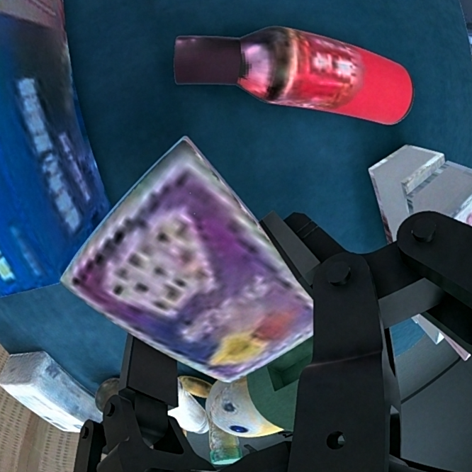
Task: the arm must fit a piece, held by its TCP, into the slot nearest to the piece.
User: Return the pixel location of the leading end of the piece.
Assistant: [274, 343]
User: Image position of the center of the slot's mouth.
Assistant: [309, 356]
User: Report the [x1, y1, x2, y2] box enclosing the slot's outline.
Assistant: [266, 317, 357, 391]
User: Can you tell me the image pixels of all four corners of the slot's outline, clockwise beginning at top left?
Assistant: [266, 366], [341, 317], [357, 341], [274, 391]
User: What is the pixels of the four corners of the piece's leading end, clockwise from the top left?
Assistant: [225, 357], [318, 296], [335, 320], [230, 384]
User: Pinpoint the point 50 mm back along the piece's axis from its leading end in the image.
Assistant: [205, 291]
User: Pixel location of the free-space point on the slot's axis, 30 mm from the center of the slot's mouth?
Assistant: [289, 340]
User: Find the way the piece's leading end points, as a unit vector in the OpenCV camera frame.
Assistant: [0.60, 0.66, 0.46]
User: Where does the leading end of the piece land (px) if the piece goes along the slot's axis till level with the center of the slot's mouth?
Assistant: [318, 372]
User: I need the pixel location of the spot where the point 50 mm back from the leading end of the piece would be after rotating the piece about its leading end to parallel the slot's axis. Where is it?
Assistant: [204, 290]
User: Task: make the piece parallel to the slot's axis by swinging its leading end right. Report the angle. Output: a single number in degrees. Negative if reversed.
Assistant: 1
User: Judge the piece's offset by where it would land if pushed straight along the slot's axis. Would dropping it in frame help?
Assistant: No
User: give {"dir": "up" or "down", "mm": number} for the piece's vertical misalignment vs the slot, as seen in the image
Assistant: {"dir": "down", "mm": 14.3}
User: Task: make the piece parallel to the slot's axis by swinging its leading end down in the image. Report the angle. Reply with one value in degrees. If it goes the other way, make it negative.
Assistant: 1
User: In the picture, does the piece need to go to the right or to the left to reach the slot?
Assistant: It needs to go to the left.
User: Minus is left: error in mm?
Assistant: 4.1 mm
